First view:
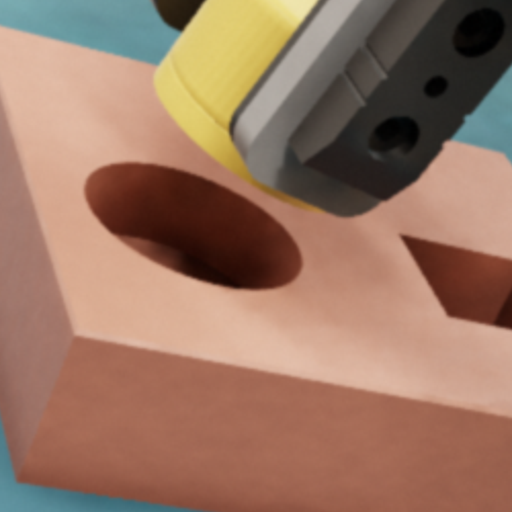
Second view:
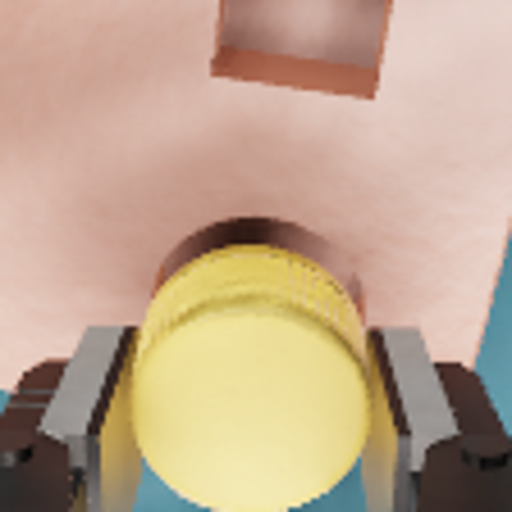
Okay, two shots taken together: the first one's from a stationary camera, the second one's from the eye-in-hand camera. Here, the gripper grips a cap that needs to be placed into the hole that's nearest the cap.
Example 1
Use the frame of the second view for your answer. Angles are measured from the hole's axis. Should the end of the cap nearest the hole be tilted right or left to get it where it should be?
right
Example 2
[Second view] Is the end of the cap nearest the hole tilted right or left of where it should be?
left
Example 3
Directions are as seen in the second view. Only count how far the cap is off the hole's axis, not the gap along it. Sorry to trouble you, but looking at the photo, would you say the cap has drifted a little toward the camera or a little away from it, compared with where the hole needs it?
toward
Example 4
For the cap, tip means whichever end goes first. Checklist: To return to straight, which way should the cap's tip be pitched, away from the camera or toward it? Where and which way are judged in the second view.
The tip should be pitched 12.5° toward the camera.
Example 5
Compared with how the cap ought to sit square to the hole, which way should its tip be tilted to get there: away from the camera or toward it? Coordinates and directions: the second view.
Toward it
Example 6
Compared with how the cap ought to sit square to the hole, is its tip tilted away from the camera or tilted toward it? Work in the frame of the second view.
Away from the camera
